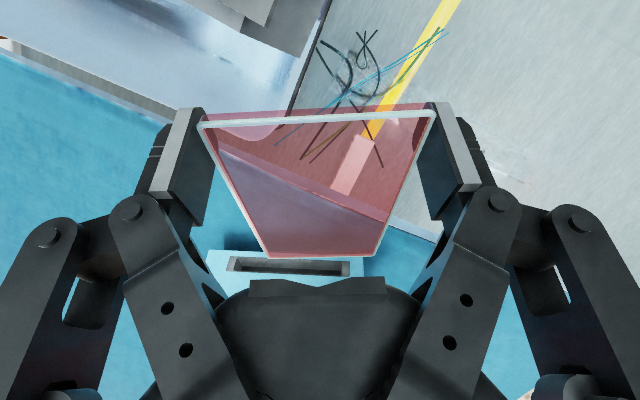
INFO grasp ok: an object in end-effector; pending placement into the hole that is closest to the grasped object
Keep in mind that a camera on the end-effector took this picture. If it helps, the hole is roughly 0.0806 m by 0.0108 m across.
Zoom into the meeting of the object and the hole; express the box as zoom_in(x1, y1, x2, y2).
zoom_in(190, 20, 480, 310)
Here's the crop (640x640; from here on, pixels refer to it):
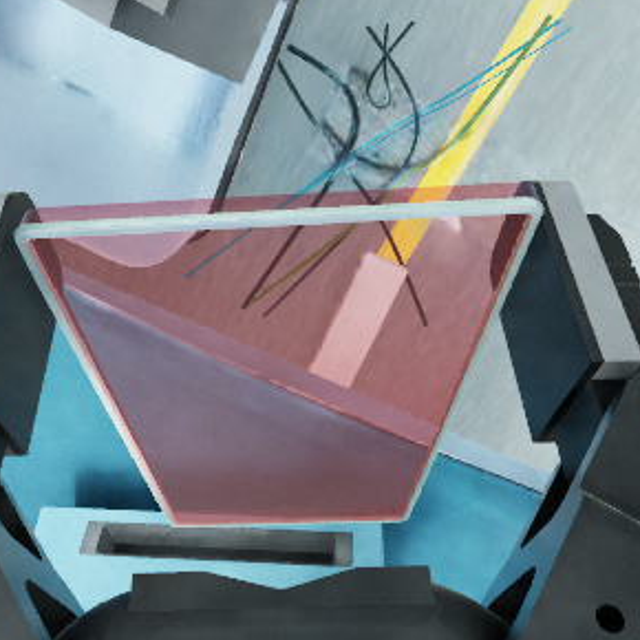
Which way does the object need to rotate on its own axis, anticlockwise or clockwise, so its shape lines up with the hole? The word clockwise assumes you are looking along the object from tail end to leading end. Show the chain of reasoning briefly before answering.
Across its leading end, its midline runs from (174, 520) to (405, 514)
Matched to the hole, that would run from (175, 513) to (405, 521)
So it's rolled about 4° anticlockwise
=> Clockwise
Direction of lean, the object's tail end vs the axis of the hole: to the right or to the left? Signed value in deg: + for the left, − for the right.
1
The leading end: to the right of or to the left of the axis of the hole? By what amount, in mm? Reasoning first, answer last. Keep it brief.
Leading end at (289, 517), hole at (216, 543)
Gap along the axis ≈ 13.9 mm
Pushed straight in, it lands at (289, 535)
Its miss has a component of 73.6 px to the right
Scale that way ≈ 2.97 px/mm
Offset = 73.6 / 2.97 = 24.8 mm
=> 24.8 mm right
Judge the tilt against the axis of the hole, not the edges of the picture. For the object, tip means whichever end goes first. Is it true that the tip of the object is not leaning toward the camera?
Yes
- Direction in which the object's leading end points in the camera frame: [0.02, 0.55, 0.84]
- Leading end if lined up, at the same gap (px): (212, 526)
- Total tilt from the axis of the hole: 3°
